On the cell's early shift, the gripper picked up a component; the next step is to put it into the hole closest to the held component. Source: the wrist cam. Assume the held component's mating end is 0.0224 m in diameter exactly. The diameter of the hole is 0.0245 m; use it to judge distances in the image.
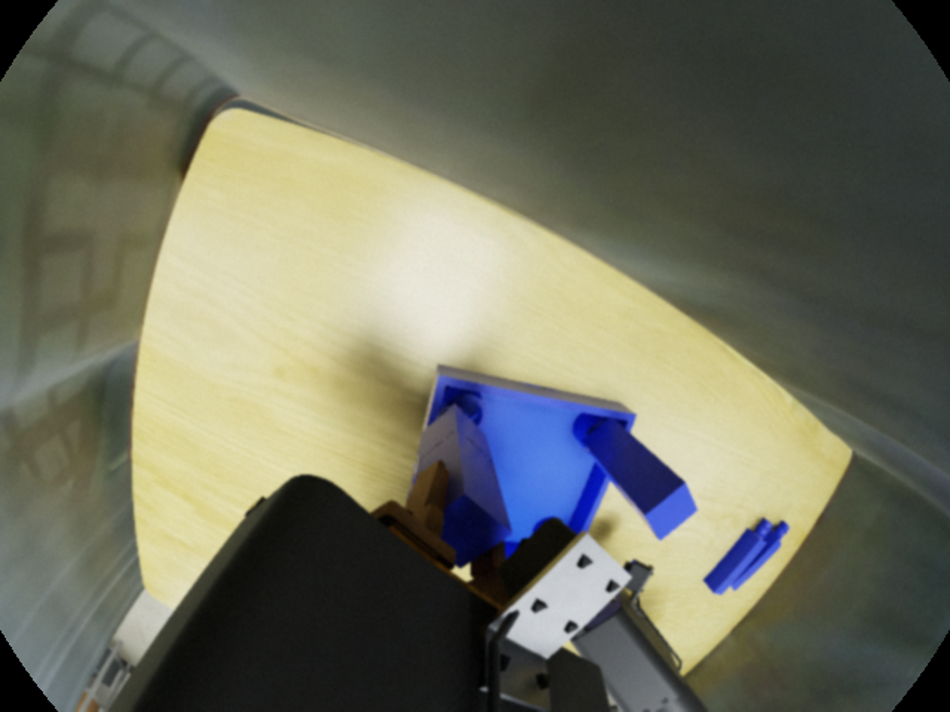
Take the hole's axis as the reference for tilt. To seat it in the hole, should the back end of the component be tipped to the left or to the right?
right
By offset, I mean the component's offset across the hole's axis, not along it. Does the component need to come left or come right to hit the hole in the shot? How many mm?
Right, 10 mm
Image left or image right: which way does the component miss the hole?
Image left
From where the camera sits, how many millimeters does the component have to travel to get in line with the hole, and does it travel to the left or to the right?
10 mm, to the right
